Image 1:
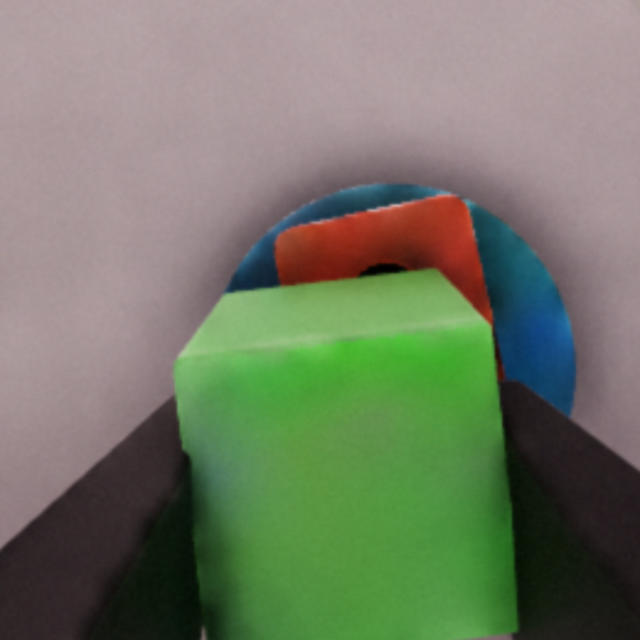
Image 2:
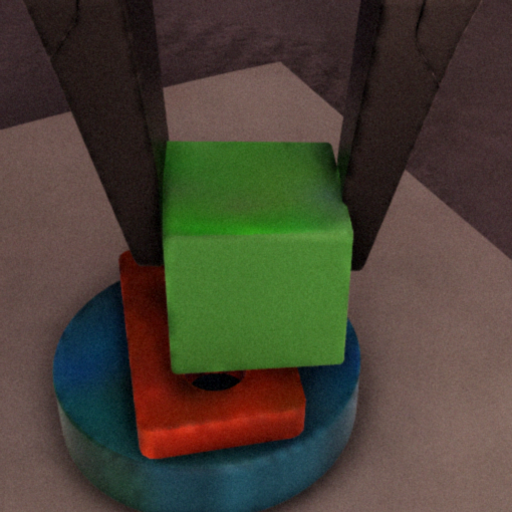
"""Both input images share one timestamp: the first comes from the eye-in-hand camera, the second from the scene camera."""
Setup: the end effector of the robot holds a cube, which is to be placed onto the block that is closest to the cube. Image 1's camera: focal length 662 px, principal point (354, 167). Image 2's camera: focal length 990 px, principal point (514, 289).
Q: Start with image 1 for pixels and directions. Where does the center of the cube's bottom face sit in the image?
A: (343, 386)
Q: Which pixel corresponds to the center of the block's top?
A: (403, 380)
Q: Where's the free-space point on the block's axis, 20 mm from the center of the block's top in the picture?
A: (428, 435)
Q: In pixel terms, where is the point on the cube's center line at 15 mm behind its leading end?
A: (346, 438)
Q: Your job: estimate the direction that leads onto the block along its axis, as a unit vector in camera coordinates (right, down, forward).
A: [-0.04, 0.05, 1.00]
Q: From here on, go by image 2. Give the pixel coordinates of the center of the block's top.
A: (207, 323)
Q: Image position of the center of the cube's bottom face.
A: (254, 318)
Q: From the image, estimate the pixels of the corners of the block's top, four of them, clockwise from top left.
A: (116, 249), (263, 236), (310, 407), (136, 434)
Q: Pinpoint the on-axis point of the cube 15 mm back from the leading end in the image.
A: (254, 247)
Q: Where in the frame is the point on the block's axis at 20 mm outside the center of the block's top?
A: (203, 232)
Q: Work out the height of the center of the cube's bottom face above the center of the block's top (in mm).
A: 1.3
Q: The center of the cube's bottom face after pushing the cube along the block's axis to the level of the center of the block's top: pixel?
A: (254, 323)
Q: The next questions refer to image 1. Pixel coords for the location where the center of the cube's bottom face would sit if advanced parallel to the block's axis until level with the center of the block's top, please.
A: (343, 384)
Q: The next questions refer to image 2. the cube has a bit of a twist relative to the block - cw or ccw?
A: cw
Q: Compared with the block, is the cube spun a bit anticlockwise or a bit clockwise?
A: clockwise
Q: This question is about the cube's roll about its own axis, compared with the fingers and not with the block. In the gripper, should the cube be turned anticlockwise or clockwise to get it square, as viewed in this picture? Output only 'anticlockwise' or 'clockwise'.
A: clockwise
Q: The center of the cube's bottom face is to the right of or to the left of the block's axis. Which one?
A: Right
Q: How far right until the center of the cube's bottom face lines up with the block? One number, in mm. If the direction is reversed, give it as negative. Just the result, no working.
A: -7.7
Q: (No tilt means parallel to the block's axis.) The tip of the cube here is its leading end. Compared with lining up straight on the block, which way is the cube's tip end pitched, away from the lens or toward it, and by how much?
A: Toward the lens, 4°
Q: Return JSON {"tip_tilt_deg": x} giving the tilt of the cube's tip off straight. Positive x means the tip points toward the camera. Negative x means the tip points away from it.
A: {"tip_tilt_deg": 4}
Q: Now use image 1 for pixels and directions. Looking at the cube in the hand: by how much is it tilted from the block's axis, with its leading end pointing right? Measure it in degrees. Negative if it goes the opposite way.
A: +1
